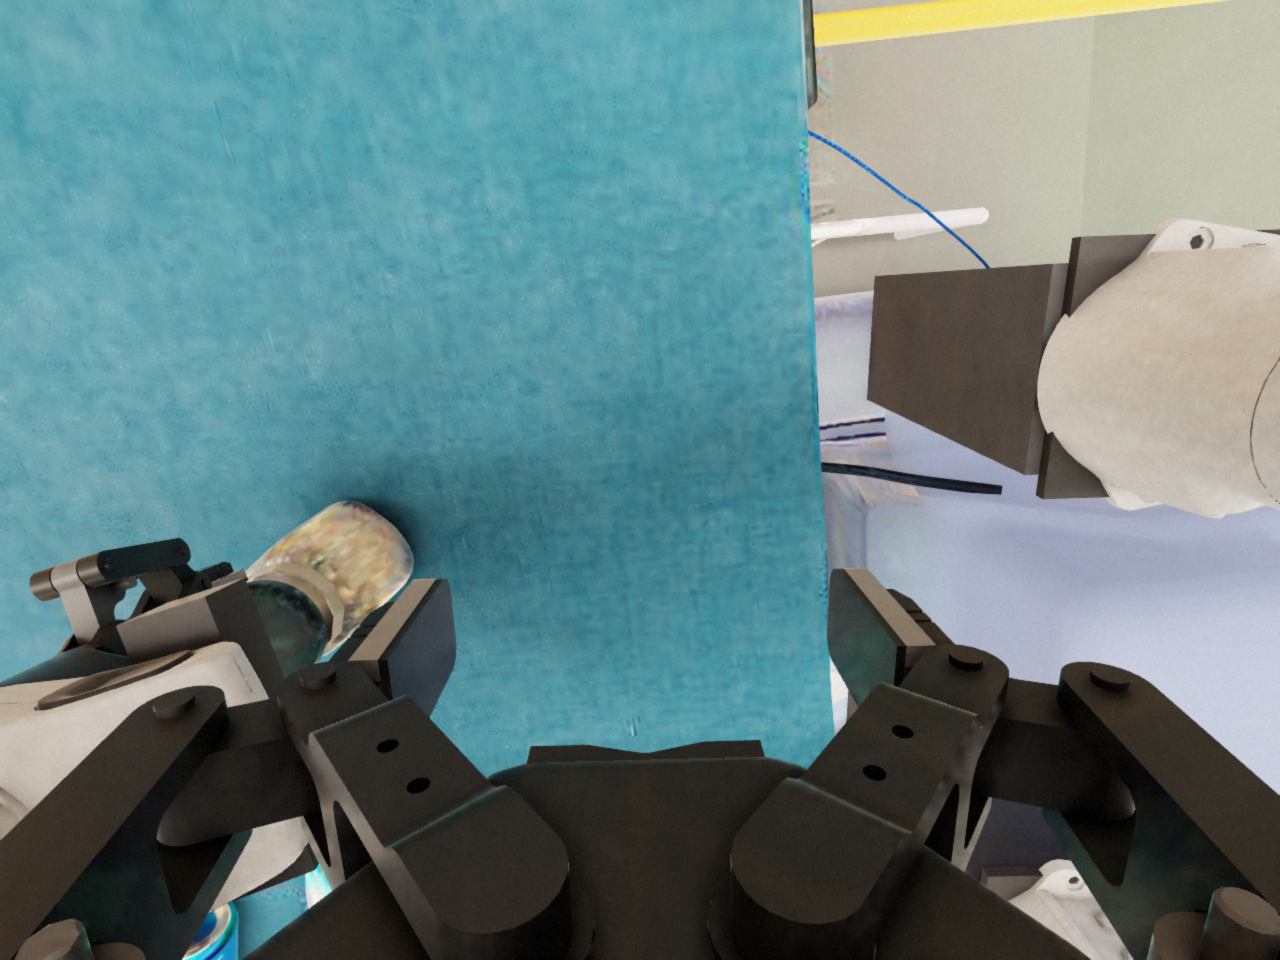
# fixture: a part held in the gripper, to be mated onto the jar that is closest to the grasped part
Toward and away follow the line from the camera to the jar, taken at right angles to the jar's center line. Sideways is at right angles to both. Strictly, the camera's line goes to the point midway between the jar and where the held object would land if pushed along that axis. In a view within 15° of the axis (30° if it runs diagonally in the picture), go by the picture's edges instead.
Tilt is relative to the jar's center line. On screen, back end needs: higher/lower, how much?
Lower, 3°
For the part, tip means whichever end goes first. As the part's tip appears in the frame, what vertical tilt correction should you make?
Tip tilted up
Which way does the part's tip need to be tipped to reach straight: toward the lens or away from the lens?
Toward the lens, by 14°.
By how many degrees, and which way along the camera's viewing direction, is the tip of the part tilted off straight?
14° away from the camera
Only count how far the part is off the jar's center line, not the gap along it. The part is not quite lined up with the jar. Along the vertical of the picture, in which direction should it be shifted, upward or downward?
Upward
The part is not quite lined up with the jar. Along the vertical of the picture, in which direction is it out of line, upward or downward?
Downward
